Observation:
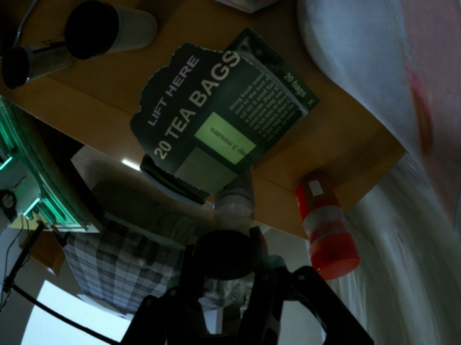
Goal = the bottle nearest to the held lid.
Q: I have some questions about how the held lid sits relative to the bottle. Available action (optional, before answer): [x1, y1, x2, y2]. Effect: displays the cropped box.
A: [160, 130, 310, 280]
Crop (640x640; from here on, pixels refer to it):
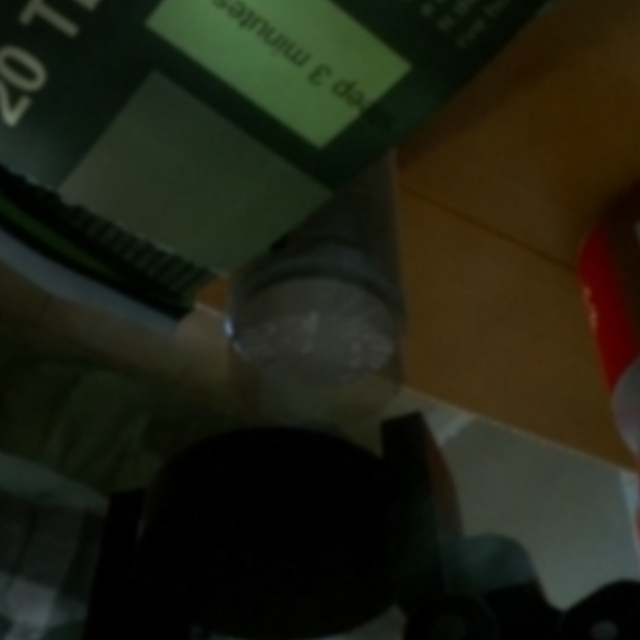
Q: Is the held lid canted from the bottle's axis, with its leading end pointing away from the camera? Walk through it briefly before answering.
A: Leading end at x=277, y=518
10 mm back along its center line: x=275, y=565
If it were straight, that would be at x=273, y=569
The difference has a component of 4.0 px toward the camera
At about 2.77 px/mm, that's 4.0 / 2.77 = 1.4 mm
Its back end leans asin(1.4 / 10) = 8° that way, so its leading end points away from the camera
Answer: yes
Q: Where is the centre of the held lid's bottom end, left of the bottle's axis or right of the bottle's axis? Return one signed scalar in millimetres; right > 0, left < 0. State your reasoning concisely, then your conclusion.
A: Leading end at x=277, y=518, bottle at x=316, y=336
Gap along the axis ≈ 59.5 mm
Pushed straight on, it lands at x=293, y=281
Its miss has a component of 25.9 px left
Scale that way ≈ 4.48 px/mm
Offset = 25.9 / 4.48 = 5.8 mm
Answer: -5.8
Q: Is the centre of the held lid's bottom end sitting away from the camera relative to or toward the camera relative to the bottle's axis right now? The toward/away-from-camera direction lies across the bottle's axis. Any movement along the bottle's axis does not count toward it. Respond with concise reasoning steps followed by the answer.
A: Leading end at x=277, y=518, bottle at x=316, y=336
Gap along the axis ≈ 59.5 mm
Pushed straight on, it lands at x=293, y=281
Its miss has a component of 53.7 px toward the camera
Scale that way ≈ 3.14 px/mm
Offset = 53.7 / 3.14 = 17.1 mm
Answer: toward
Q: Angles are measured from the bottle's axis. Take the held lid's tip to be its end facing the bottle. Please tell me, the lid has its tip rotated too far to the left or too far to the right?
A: Too far to the left.
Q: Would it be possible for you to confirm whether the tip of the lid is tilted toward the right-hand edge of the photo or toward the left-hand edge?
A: It is tilted toward the left-hand edge.
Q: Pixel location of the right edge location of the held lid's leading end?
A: x=410, y=520
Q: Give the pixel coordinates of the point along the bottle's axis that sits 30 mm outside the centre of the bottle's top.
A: x=312, y=441
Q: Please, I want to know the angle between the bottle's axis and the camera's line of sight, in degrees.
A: 47 deg
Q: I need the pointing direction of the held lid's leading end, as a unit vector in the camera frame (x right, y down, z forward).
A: [0.00, -0.47, 0.88]
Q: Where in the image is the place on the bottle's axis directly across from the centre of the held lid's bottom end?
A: x=307, y=566
